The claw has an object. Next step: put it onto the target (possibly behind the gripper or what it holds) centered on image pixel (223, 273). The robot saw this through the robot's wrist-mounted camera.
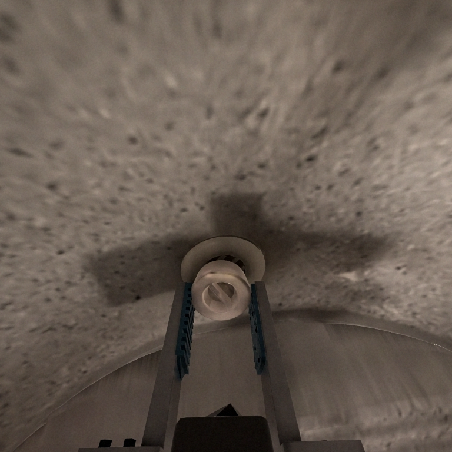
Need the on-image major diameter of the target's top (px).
80 px
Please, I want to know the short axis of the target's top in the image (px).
58 px
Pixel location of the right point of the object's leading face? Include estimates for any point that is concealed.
(245, 278)
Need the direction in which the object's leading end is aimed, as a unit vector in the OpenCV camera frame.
[-0.02, -0.36, 0.93]
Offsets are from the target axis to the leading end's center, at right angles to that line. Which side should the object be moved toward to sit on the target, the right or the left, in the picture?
right
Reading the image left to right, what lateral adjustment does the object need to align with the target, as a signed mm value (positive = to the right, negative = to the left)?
+2.4 mm
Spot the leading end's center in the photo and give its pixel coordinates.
(221, 280)
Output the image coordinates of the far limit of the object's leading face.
(223, 300)
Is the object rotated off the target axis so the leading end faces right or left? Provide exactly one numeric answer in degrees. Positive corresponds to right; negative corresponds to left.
3
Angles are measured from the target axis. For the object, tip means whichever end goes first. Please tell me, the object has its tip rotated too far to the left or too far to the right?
Too far to the right.
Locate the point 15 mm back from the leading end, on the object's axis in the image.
(221, 296)
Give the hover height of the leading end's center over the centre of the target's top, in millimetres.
7.1 mm
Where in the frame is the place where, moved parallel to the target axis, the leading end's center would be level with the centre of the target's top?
(220, 273)
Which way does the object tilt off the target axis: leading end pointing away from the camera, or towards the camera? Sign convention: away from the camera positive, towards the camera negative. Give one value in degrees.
11
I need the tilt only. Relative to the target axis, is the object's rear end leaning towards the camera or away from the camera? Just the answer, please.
Towards
